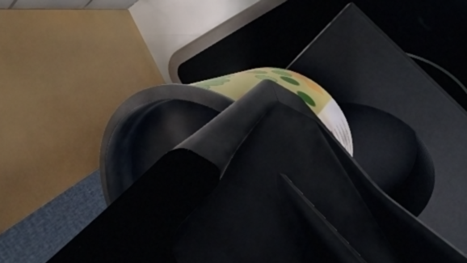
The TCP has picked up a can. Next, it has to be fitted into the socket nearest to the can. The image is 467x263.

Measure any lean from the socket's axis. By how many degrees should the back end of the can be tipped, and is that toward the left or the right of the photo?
9°, toward the right.
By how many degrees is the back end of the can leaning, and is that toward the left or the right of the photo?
9°, toward the left.
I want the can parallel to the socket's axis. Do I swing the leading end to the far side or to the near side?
near side
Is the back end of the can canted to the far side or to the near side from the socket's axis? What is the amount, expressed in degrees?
near side, 4°
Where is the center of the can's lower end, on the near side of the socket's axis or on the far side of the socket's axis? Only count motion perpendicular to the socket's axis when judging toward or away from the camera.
near side
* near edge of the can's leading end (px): [279, 68]
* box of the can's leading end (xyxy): [201, 67, 352, 215]
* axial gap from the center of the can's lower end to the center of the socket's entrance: 7.7 mm
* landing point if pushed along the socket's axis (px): [269, 139]
